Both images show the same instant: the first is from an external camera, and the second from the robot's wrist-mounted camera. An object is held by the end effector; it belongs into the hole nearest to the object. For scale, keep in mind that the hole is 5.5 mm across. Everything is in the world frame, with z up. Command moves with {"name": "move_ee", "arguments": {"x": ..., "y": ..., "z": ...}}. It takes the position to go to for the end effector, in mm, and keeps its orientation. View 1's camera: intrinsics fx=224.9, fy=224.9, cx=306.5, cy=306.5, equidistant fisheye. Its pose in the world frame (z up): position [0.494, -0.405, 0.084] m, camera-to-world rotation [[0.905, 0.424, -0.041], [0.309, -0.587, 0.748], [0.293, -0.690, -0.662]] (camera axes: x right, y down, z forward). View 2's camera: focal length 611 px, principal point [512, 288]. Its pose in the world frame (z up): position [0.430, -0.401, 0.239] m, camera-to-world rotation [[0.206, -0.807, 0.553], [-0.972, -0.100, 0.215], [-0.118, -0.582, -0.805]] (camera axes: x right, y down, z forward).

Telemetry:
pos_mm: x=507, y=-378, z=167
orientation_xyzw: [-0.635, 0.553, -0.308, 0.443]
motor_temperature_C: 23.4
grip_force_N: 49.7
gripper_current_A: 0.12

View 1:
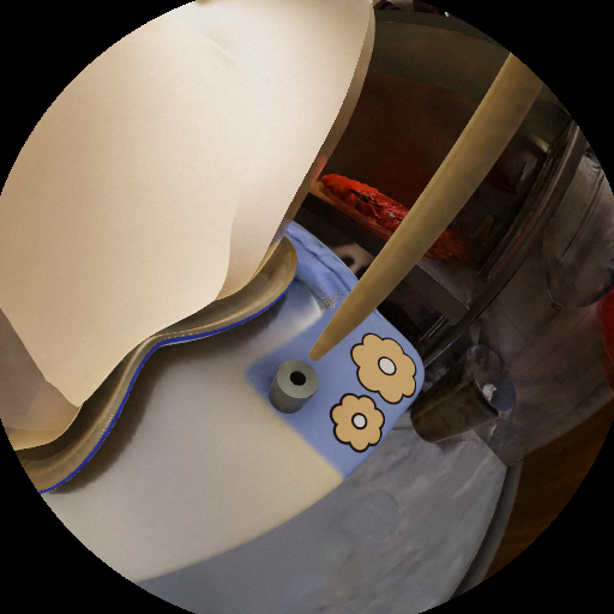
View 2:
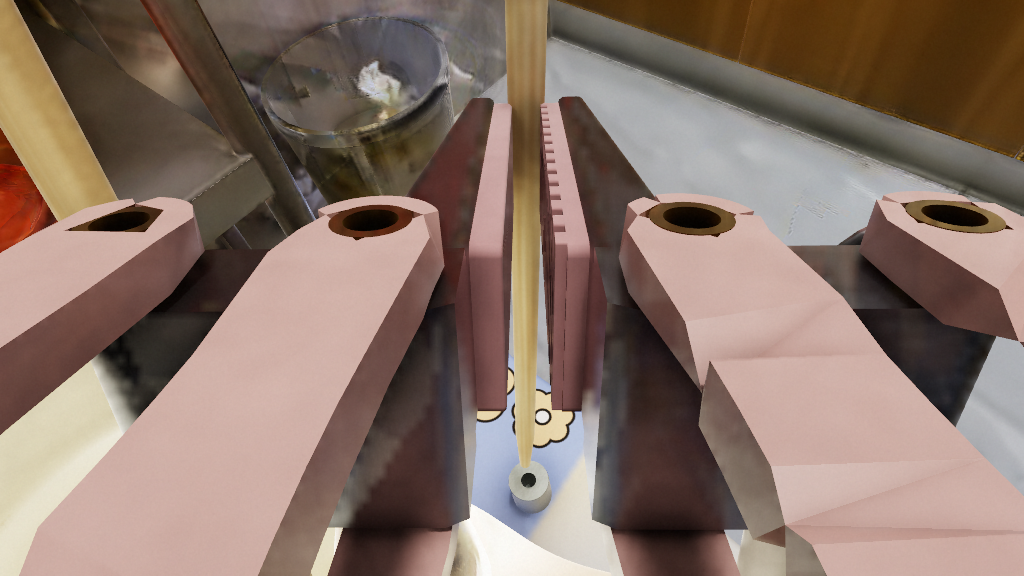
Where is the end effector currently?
x=507, y=-378, z=167
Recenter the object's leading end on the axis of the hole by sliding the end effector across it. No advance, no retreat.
{"name": "move_ee", "arguments": {"x": 506, "y": -378, "z": 167}}
